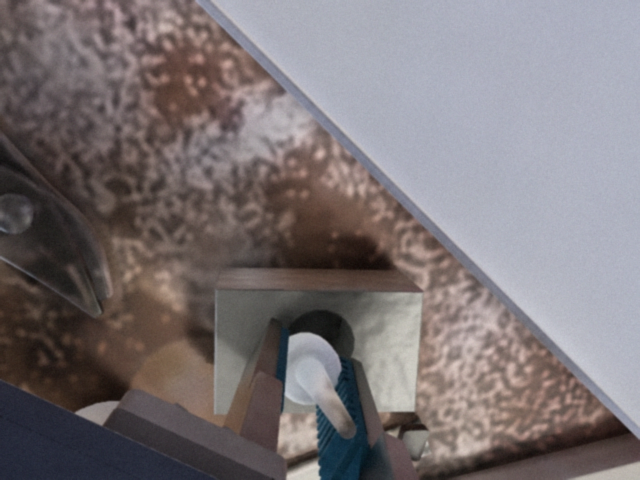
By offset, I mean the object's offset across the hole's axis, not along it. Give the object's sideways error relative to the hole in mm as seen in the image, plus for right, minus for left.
-6 mm
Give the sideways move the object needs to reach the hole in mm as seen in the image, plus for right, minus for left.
+6 mm
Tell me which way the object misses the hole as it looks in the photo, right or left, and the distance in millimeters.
Left, 6 millimeters
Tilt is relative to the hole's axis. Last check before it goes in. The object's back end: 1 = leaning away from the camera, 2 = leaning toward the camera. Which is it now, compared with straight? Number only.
2
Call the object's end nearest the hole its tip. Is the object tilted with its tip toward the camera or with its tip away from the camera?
It's tilted 12° with its tip away from the camera.
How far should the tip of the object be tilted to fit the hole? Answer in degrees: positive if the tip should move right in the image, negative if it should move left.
+5°
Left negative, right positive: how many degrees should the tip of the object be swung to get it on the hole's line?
5°
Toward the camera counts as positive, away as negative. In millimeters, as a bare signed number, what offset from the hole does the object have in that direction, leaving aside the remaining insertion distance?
-4
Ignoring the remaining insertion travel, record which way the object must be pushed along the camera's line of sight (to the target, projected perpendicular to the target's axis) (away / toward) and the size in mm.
Toward, 4 mm
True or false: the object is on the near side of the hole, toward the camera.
False
